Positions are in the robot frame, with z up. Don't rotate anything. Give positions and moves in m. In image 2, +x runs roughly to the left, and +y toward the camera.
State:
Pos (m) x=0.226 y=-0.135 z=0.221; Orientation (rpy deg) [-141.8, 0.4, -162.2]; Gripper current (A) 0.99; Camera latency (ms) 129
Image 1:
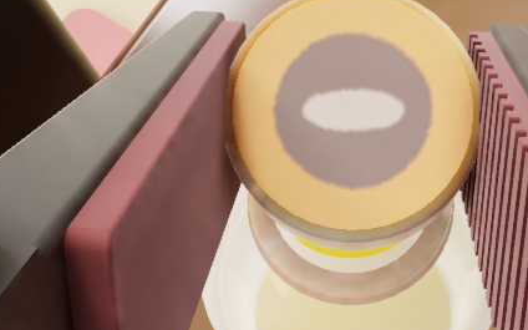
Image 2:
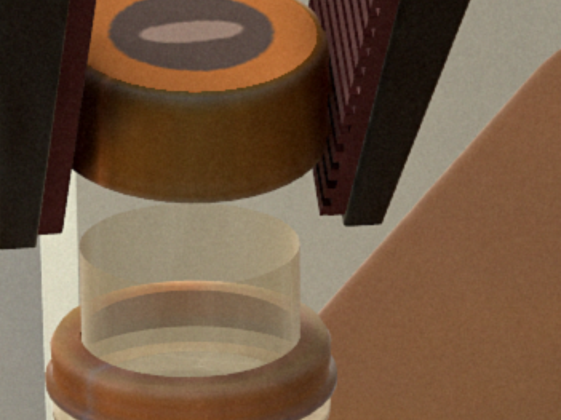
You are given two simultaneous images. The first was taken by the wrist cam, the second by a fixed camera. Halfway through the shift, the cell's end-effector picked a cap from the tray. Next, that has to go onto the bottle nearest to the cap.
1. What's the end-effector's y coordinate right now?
-0.135 m
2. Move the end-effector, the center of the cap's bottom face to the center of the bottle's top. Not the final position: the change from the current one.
x=0.000 y=0.002 z=-0.024
